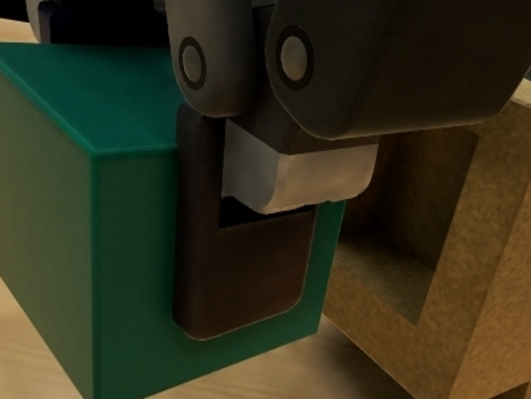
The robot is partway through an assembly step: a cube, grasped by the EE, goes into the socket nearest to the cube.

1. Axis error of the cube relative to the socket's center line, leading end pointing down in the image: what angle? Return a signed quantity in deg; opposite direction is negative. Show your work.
Leading end at (271, 191)
30 mm back along its center line: (126, 213)
If it were straight, that would be at (122, 196)
The difference has a component of 17.5 px down in the image
At about 5.82 px/mm, that's 17.5 / 5.82 = 3.0 mm
Its back end leans asin(3.0 / 30) = 6° that way, so its leading end points up in the image
=> -6
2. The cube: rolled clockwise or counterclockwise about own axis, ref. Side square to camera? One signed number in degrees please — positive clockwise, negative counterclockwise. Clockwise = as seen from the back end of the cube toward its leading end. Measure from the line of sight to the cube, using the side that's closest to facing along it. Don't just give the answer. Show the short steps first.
Across its leading end, its midline runs from (258, 279) to (287, 85)
Square to the camera, that would run from (290, 295) to (251, 80)
So it's rolled about 31° clockwise
=> 31
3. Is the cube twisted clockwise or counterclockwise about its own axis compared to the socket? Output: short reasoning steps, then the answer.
Across its leading end, its midline runs from (258, 279) to (287, 85)
Matched to the socket, that would run from (260, 282) to (284, 83)
So it's rolled about 3° clockwise
=> Clockwise
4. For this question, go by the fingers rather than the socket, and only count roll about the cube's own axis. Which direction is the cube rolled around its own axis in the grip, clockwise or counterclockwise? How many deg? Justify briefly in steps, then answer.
Across its leading end, its midline runs from (258, 279) to (287, 85)
Square in the fingers, that would run from (258, 280) to (286, 84)
So it's rolled about 1° clockwise
=> Clockwise, 1°
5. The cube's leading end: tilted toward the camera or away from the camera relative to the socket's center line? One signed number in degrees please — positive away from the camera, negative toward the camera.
1
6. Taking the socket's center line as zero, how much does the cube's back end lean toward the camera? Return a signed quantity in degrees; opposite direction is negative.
1
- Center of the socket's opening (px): (378, 195)
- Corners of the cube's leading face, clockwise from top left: (224, 47), (364, 130), (318, 335), (206, 233)
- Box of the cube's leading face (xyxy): [206, 47, 364, 335]
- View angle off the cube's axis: 56°
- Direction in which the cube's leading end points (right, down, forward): [0.68, -0.21, 0.71]
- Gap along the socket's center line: 29.4 mm
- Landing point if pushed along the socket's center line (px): (375, 187)
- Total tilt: 6°
